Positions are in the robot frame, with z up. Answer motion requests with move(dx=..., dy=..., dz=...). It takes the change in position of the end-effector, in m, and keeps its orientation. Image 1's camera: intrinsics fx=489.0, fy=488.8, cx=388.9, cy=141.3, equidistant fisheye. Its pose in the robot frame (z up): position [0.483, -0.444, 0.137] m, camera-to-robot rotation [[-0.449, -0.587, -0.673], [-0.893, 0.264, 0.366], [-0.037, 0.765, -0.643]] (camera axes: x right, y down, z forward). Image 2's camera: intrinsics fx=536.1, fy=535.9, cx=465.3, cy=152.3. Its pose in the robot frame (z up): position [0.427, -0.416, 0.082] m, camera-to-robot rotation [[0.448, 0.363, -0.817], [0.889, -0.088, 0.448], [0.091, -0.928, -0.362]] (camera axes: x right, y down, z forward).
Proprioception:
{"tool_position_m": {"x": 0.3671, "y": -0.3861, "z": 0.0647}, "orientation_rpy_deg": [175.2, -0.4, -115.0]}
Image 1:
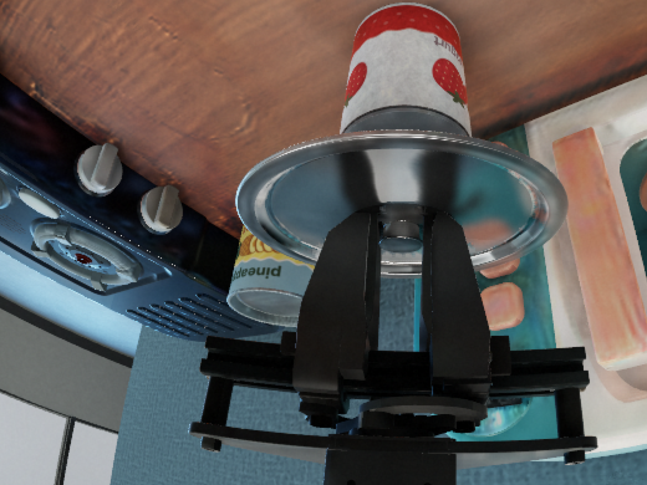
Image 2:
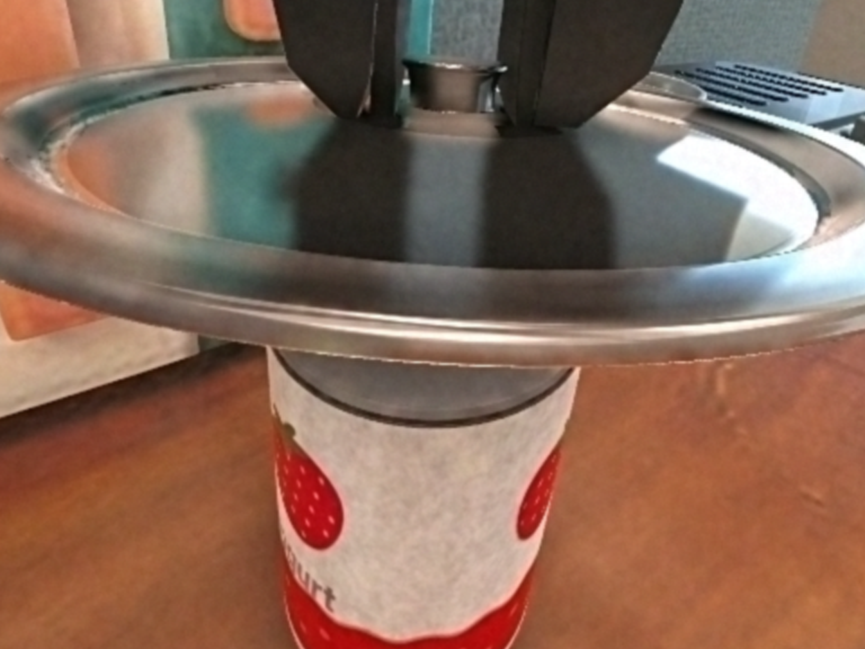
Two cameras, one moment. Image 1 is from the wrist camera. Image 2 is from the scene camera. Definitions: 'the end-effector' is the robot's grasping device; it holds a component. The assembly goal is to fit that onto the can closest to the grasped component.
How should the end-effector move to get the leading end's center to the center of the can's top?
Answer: move(dx=-0.0003, dy=-0.0006, dz=-0.0226)
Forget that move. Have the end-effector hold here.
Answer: move(dx=0.0000, dy=0.0000, dz=0.0000)
